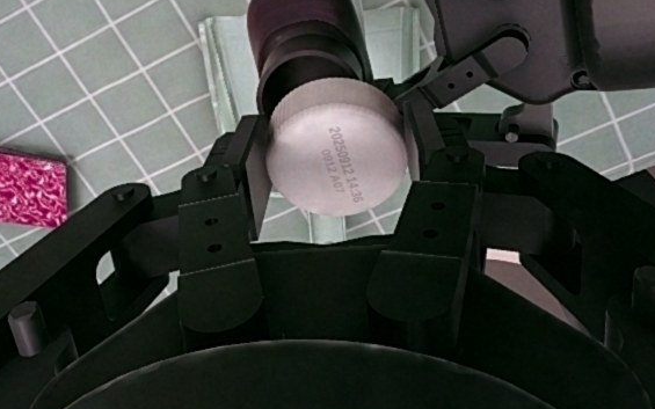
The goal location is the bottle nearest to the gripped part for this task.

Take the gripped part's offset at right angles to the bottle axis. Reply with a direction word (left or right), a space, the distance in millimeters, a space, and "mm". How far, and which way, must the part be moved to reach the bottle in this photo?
left 8.6 mm

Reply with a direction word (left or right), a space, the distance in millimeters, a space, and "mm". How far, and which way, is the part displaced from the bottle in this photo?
right 8.6 mm

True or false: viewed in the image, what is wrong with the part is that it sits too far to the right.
True

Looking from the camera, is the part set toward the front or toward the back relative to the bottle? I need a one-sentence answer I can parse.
It is set toward the back.

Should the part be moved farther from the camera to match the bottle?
No

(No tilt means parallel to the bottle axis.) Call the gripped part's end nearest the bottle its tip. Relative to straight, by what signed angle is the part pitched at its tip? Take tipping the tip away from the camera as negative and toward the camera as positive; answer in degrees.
+10.7°

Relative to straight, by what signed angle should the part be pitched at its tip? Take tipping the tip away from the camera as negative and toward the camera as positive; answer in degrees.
-10.7°
